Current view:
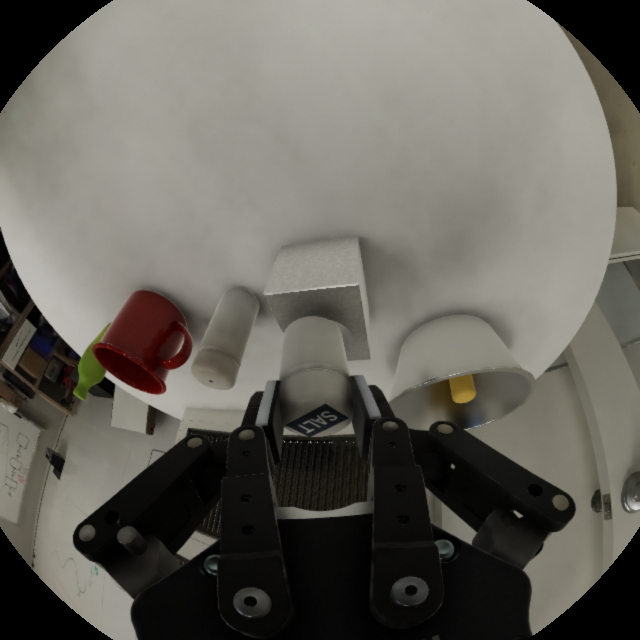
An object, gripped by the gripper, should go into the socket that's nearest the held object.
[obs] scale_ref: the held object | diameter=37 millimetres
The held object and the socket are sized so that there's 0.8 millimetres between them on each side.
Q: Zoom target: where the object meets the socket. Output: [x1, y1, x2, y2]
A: [190, 210, 420, 440]
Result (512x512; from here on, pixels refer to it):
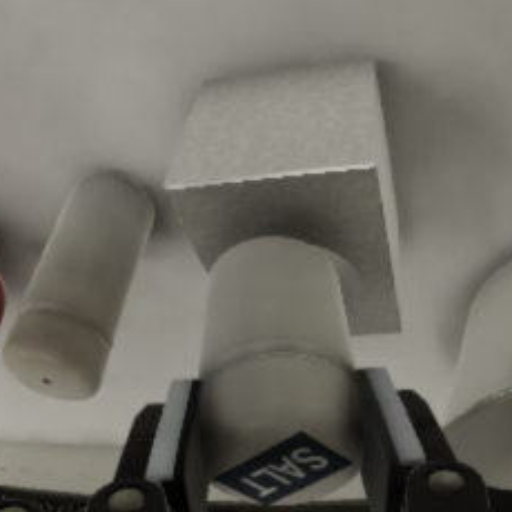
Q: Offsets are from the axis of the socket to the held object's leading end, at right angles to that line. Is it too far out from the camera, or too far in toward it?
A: Too far in toward the camera, 15 mm.
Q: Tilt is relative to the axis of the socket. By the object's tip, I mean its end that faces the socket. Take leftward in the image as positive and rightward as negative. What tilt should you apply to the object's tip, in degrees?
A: -7.4°
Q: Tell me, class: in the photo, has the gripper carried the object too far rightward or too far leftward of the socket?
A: It has carried it too far leftward.
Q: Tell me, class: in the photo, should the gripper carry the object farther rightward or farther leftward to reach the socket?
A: It should carry it farther rightward.
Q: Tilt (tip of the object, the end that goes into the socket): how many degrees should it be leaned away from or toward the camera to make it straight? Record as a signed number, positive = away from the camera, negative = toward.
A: -14.1°
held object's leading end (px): (272, 286)
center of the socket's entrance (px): (298, 284)
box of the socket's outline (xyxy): [237, 242, 359, 318]
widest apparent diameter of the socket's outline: 123 px
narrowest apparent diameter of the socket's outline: 75 px
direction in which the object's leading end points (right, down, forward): [-0.05, -0.58, 0.81]
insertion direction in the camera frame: [0.10, -0.75, 0.66]
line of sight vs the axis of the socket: 52.6 deg
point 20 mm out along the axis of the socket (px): (291, 338)
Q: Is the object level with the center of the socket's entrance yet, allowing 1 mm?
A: no
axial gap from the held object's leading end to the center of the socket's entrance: 13 mm
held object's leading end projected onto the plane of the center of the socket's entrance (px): (277, 250)
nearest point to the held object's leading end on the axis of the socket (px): (294, 319)
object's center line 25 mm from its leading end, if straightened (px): (261, 364)
